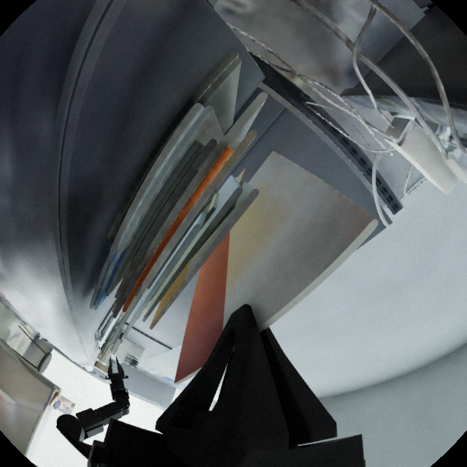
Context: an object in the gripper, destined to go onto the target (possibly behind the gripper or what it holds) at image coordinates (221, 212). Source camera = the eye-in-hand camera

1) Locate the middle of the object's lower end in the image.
(238, 233)
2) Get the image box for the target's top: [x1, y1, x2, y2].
[186, 178, 260, 287]
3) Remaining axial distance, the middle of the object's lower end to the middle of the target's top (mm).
22.8 mm
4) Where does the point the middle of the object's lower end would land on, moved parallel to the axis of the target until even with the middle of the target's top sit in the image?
(219, 219)
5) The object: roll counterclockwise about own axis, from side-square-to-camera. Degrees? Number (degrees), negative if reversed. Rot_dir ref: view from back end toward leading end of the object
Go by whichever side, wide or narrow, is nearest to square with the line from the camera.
23
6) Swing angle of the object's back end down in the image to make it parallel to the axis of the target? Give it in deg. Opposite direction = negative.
3
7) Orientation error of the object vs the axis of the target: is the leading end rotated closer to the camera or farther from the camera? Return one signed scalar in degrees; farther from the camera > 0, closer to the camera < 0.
-2
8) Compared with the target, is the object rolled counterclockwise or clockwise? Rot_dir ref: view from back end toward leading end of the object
counterclockwise
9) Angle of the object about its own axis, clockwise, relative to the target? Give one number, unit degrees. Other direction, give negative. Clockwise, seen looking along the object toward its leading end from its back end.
-10
